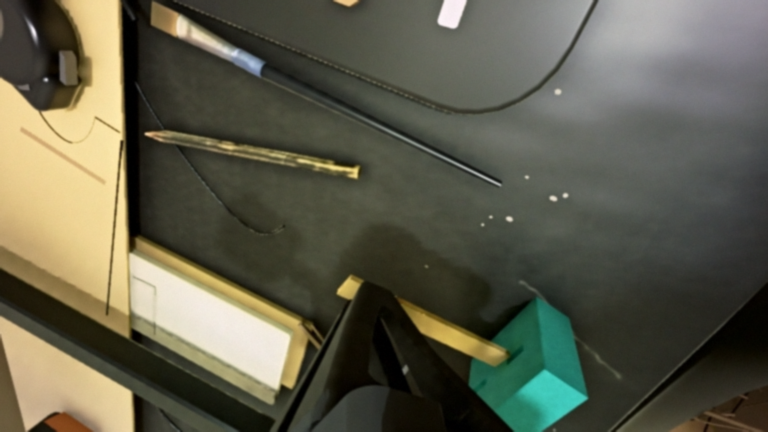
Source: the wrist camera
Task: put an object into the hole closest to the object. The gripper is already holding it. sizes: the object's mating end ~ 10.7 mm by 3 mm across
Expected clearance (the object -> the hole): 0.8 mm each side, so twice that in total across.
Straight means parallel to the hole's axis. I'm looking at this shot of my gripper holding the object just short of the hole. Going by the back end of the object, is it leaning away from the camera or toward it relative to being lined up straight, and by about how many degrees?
Toward the camera, 16°

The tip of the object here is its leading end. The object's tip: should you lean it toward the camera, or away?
toward

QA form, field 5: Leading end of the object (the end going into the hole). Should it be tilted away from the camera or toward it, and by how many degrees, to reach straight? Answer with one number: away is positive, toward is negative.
-16°

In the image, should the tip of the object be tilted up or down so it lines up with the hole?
down

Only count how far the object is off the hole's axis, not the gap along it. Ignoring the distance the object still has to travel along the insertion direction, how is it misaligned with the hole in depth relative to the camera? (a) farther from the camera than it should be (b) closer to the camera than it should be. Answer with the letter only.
a

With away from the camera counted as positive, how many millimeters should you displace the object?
-7.0 mm

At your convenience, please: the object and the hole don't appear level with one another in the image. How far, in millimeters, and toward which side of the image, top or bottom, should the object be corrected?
Toward the top, 4.9 mm

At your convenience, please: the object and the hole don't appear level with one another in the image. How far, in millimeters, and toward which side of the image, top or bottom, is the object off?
Toward the bottom, 4.9 mm

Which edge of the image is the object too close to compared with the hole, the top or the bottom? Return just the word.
bottom
